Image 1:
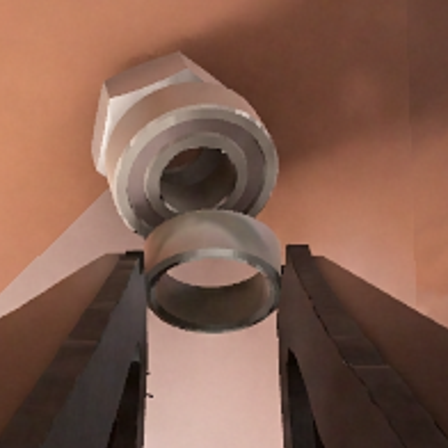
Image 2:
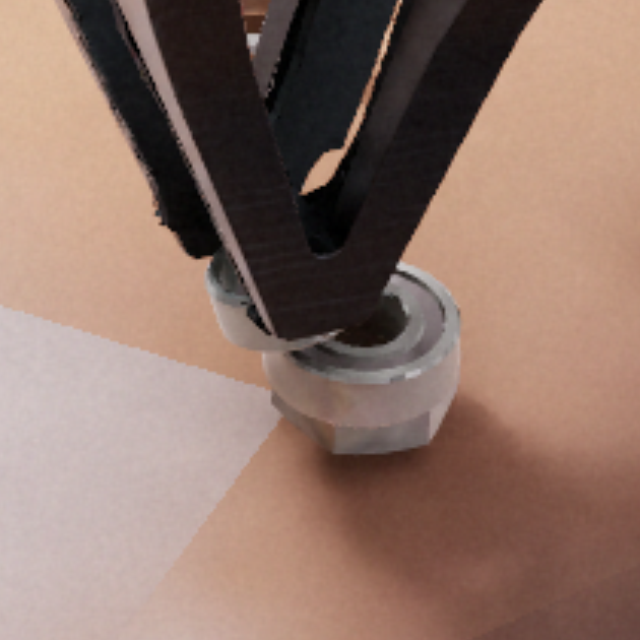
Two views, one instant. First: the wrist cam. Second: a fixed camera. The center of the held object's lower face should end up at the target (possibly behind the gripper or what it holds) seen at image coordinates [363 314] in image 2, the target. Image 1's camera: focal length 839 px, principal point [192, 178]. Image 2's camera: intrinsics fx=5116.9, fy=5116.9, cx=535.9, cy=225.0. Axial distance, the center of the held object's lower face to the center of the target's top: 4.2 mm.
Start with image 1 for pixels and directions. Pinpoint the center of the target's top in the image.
[197, 182]

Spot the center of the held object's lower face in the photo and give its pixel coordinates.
[212, 251]

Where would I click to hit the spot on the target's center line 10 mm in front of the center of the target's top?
[217, 227]

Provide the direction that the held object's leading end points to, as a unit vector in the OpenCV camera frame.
[0.00, -0.73, 0.68]

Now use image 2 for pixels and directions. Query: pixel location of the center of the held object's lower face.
[299, 306]

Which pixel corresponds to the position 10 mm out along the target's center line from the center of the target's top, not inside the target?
[366, 243]

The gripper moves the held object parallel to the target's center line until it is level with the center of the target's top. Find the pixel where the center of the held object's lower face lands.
[298, 336]

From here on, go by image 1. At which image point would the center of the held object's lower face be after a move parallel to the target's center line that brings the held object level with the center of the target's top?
[204, 232]

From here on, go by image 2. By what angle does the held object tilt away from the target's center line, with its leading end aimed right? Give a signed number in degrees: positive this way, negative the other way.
+18

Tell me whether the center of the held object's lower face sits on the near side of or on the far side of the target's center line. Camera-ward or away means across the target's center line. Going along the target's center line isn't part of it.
near side

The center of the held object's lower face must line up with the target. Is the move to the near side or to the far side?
far side

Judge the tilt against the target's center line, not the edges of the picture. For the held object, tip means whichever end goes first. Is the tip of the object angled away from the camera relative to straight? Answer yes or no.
no

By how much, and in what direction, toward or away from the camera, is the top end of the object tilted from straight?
6° away from the camera

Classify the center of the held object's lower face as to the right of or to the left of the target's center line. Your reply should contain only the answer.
left

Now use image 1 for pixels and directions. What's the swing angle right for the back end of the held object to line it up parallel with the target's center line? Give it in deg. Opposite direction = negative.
+16

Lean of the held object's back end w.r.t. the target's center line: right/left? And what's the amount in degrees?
16° left
